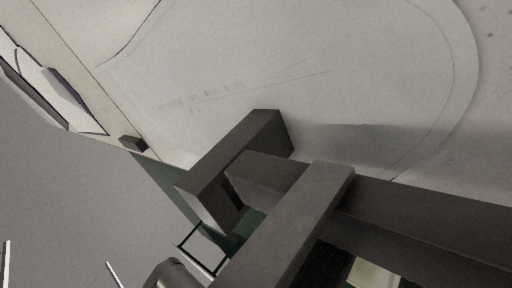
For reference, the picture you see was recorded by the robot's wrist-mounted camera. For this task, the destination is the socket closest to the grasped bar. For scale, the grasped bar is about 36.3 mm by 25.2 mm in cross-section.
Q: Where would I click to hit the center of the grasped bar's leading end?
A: (244, 176)

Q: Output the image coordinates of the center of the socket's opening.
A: (239, 188)

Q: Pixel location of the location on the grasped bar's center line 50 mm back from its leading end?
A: (297, 194)

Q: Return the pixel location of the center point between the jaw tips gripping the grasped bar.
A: (340, 199)

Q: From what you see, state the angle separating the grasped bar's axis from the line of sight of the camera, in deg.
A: 44°

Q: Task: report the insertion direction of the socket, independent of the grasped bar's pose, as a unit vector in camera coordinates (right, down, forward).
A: [-0.72, -0.11, 0.68]

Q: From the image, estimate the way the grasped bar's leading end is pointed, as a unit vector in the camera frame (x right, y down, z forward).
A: [-0.70, -0.13, 0.71]

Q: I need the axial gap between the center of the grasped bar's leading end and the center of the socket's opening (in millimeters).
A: 22.5 mm

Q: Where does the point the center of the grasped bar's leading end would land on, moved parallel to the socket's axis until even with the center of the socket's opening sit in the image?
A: (225, 171)

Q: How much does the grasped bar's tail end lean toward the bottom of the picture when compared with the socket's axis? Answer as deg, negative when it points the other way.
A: +1

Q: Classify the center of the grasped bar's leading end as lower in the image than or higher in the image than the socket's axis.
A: Higher

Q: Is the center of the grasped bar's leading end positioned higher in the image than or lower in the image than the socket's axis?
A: Higher

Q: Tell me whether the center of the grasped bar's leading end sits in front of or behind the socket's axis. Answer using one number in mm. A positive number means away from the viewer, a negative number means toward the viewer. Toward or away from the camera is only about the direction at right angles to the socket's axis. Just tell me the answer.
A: -22.2

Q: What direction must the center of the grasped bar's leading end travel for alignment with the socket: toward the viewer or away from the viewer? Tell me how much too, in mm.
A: Away, 22.2 mm

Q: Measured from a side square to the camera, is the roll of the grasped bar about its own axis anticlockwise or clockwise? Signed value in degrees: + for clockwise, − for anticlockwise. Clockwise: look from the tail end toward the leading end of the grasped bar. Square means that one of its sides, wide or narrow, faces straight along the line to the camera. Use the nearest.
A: +32
